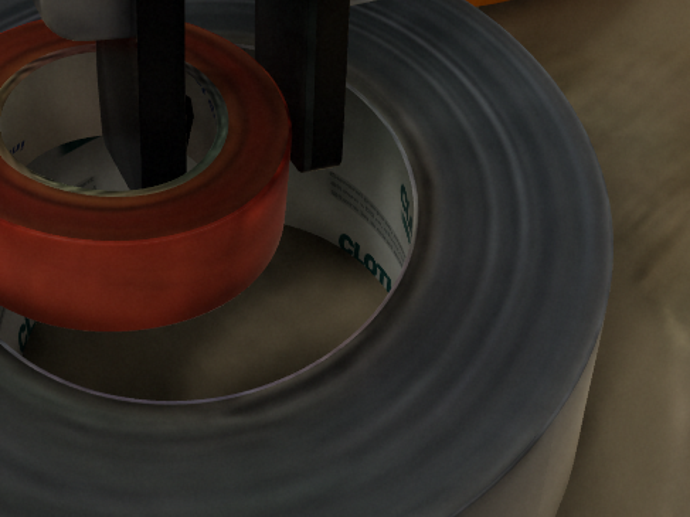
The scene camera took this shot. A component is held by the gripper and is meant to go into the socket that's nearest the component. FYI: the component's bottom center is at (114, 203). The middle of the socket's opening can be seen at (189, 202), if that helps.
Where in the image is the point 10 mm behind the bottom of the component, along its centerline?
(114, 157)

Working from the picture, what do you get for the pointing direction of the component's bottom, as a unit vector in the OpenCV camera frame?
[-0.17, 0.72, 0.67]

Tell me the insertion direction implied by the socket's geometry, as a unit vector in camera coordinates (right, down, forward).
[-0.05, 0.66, 0.75]

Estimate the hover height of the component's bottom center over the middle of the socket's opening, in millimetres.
5.7

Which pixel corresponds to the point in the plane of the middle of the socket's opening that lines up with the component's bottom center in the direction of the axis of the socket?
(119, 226)

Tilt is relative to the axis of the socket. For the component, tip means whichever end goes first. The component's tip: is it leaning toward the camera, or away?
toward

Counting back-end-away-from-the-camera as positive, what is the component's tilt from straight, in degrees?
3.6 degrees

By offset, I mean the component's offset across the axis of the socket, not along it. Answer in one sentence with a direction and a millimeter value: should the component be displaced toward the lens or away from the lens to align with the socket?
It should be displaced 2.3 mm away from the lens.

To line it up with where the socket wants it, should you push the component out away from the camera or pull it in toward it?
Push out

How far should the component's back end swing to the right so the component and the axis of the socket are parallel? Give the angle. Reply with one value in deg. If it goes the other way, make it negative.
-8.6

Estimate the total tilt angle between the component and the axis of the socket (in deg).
9.3
